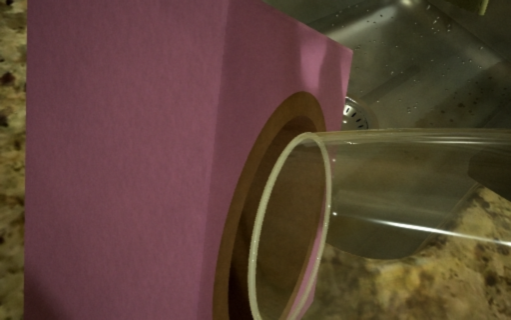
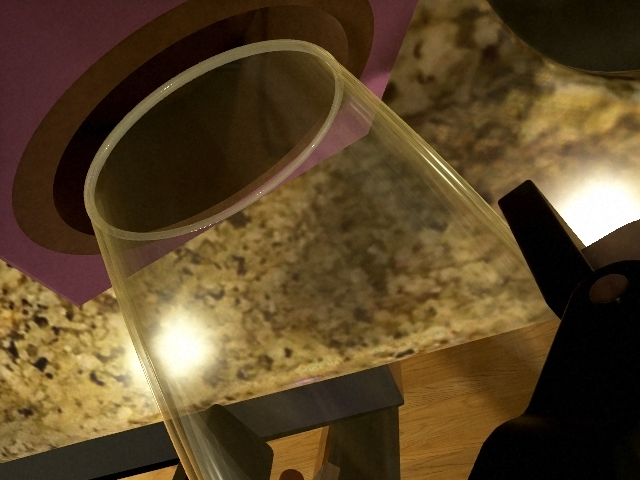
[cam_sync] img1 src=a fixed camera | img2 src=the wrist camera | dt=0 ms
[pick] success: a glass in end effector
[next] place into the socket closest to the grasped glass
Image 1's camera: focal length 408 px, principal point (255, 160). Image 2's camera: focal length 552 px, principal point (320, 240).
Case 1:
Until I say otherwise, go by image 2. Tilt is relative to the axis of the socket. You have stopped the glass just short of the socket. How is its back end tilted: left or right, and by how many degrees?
Left, 2°
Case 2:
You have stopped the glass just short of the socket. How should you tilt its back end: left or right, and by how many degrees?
Right, 2°
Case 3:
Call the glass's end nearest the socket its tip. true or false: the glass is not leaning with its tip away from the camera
false
